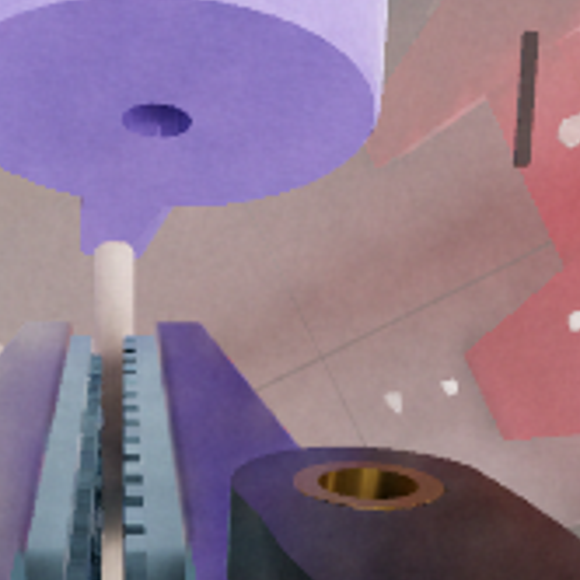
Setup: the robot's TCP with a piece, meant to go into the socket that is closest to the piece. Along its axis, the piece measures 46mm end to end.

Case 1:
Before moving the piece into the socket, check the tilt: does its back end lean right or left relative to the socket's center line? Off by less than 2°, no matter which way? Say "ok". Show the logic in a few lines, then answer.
Leading end at (114, 246)
30 mm back along its center line: (113, 525)
If it were straight, that would be at (97, 525)
The difference has a component of 16.0 px right
At about 9.29 px/mm, that's 16.0 / 9.29 = 1.7 mm
Its back end leans asin(1.7 / 30) = 3° that way, so its leading end points left
Final answer: Right
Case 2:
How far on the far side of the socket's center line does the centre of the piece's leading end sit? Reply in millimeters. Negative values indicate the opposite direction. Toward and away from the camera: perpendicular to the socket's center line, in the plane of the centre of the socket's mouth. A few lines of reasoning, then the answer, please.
Leading end at (114, 246), socket at (156, 121)
Gap along the axis ≈ 8.7 mm
Pushed straight in, it lands at (119, 165)
Its miss has a component of 46.4 px away from the camera
Scale that way ≈ 4.46 px/mm
Offset = 46.4 / 4.46 = 10.4 mm
Final answer: 10.4
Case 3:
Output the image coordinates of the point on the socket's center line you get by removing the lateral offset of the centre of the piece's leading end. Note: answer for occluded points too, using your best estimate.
(151, 210)
